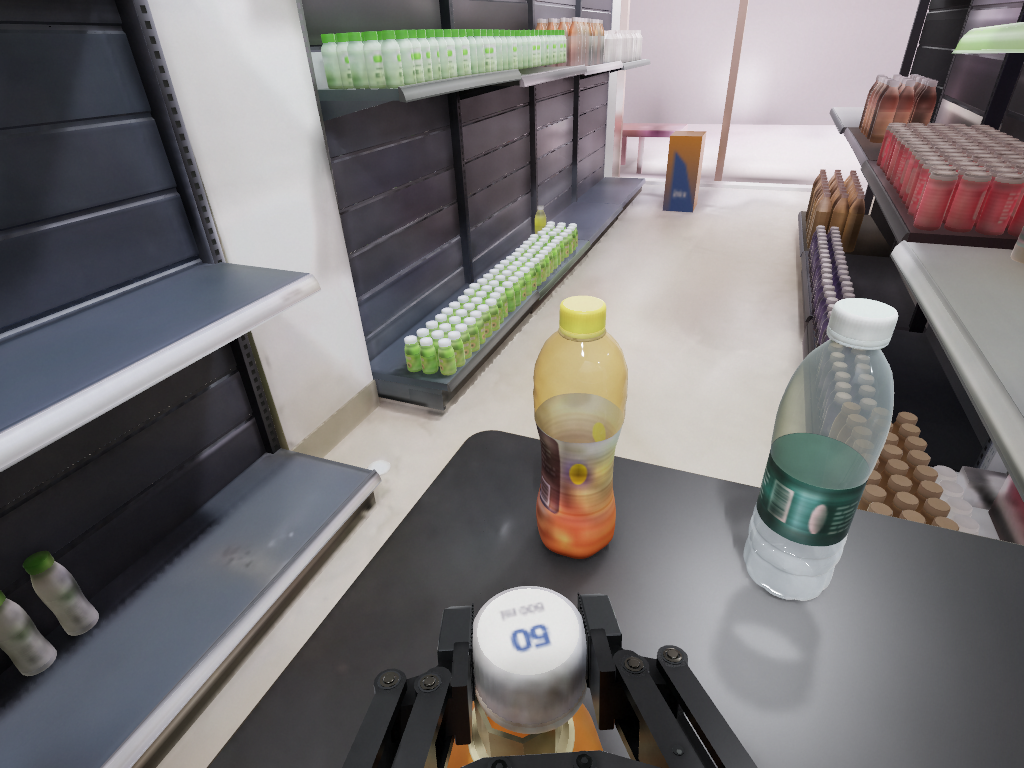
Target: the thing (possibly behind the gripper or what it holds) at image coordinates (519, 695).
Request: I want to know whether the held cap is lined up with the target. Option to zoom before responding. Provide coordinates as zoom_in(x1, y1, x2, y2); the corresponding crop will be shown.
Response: zoom_in(450, 578, 640, 768)
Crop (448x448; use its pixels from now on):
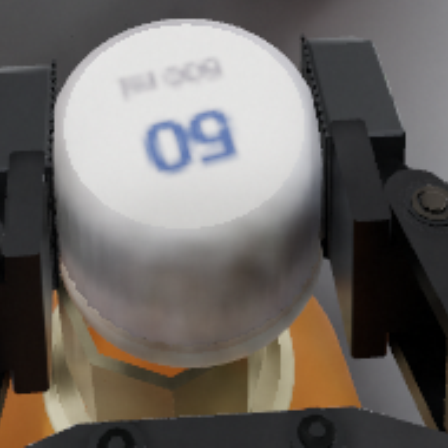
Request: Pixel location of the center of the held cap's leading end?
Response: x=190, y=235
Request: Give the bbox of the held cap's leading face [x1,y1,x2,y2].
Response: [57, 123, 323, 368]
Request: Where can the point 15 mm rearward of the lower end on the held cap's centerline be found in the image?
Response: x=185, y=152
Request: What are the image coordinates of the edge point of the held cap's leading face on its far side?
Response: x=183, y=123
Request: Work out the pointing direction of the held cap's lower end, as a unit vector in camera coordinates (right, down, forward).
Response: [0.05, 0.89, 0.46]
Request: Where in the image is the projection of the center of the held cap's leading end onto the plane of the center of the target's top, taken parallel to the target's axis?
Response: x=191, y=274
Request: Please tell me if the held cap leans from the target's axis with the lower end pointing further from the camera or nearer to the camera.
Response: Nearer
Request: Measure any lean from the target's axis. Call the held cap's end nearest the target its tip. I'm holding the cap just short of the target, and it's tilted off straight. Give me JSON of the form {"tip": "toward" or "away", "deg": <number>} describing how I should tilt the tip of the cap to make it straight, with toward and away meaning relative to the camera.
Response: {"tip": "away", "deg": 4}
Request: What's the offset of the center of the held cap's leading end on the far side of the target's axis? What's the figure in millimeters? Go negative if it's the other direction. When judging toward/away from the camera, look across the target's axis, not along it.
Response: 0
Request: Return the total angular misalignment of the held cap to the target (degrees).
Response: 4°
